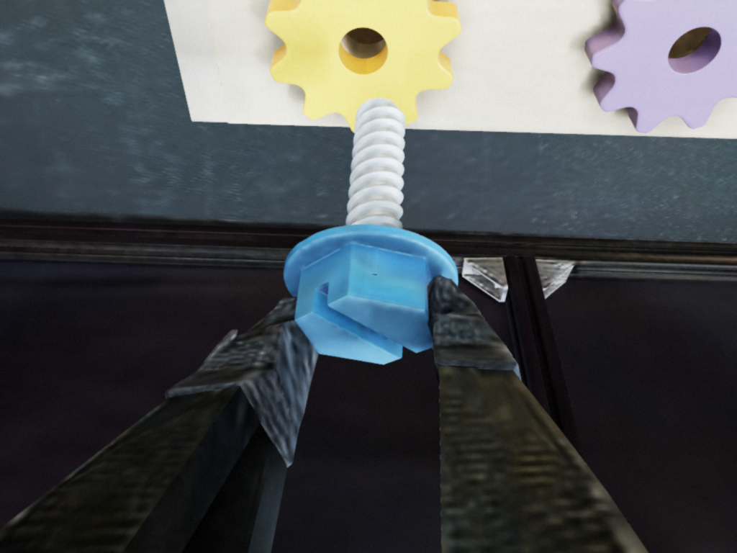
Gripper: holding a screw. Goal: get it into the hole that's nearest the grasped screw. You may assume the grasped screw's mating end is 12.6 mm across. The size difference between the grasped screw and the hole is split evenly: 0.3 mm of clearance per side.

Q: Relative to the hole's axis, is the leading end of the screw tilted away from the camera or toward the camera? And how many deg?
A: Toward, 8.7°
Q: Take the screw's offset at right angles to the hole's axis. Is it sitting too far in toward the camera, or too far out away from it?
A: Too far out away from it
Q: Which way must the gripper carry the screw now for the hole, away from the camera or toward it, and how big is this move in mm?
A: Toward the camera, 1.1 mm.
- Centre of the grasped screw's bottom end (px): (378, 115)
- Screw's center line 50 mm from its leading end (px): (367, 292)
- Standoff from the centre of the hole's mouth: 28.9 mm
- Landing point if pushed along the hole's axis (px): (378, 55)
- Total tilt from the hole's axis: 9.0°
